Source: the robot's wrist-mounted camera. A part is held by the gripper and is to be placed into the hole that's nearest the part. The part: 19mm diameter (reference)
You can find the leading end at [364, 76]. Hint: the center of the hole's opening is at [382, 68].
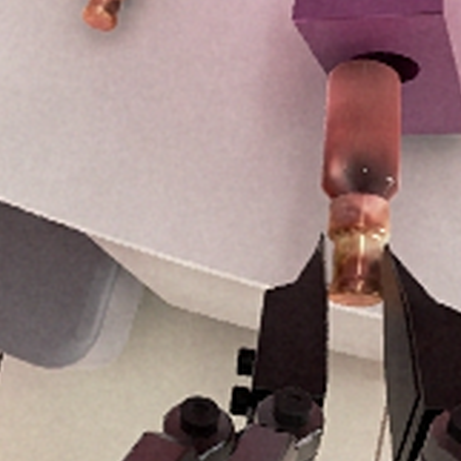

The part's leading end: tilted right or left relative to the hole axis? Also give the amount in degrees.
left, 2°

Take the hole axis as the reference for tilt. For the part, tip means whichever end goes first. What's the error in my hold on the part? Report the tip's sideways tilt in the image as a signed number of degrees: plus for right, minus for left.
-2°

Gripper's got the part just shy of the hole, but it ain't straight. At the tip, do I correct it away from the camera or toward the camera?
Toward

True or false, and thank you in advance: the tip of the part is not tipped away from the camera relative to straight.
False

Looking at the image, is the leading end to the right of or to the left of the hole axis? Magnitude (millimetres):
left, 4.7 mm
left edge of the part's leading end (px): [328, 75]
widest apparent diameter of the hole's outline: 75 px
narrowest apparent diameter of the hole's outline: 32 px
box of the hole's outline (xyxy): [345, 51, 420, 84]
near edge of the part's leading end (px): [365, 56]
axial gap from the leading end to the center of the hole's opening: 3.6 mm
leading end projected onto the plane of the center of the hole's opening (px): [365, 63]
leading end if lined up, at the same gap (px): [382, 81]
